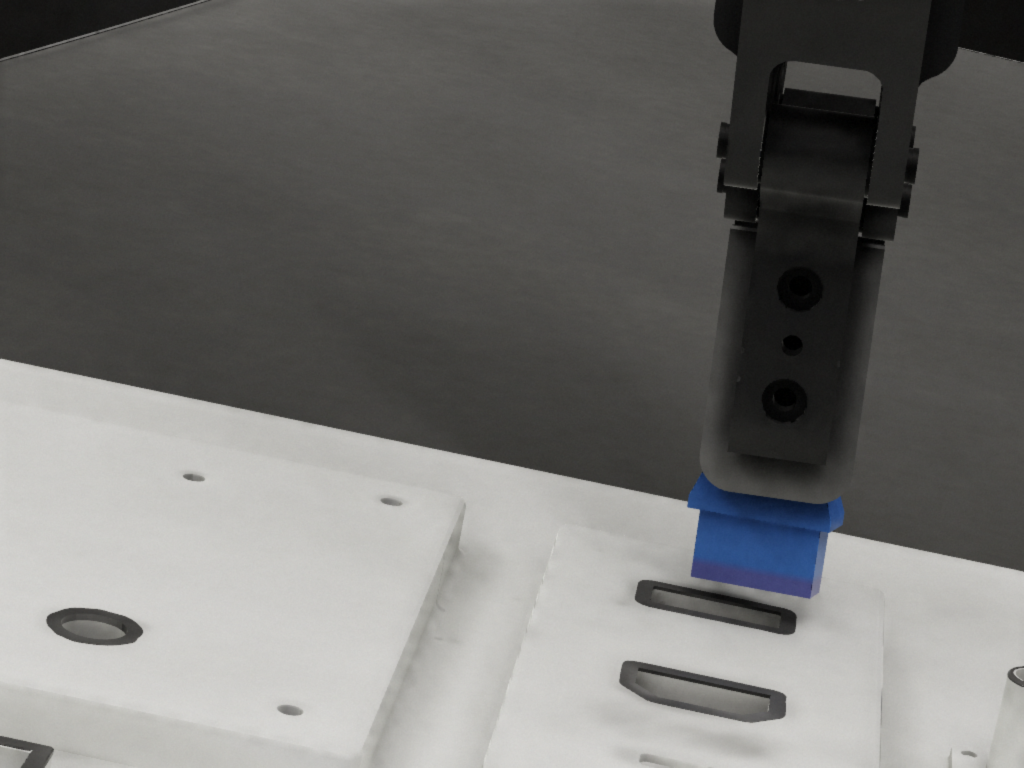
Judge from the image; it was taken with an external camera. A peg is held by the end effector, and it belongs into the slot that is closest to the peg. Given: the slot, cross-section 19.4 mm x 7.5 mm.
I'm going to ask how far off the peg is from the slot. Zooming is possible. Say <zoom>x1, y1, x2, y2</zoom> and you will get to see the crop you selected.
<zoom>560, 410, 860, 710</zoom>
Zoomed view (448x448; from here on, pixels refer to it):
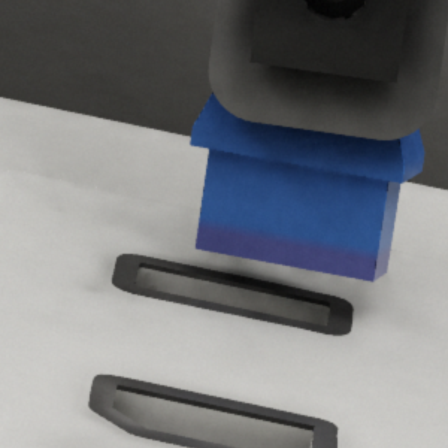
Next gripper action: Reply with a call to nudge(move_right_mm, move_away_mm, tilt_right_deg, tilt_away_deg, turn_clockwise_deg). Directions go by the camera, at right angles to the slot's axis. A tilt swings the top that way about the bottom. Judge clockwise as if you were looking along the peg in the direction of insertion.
nudge(-4.9, -2.2, 4, -8, -11)
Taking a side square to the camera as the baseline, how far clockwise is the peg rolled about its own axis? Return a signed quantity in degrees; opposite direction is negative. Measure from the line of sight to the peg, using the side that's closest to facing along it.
11.0
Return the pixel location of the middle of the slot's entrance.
(233, 294)
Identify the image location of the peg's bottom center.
(291, 260)
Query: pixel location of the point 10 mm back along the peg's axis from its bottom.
(305, 161)
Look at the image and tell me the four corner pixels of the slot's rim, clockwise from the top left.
(139, 261), (331, 302), (328, 326), (133, 286)
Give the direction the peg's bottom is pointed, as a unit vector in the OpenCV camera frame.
[-0.13, 0.98, 0.13]
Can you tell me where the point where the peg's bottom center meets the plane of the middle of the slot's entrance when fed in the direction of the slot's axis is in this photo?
(283, 297)
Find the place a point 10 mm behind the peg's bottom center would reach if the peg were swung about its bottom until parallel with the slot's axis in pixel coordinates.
(311, 165)
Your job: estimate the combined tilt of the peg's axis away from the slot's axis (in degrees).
9.0
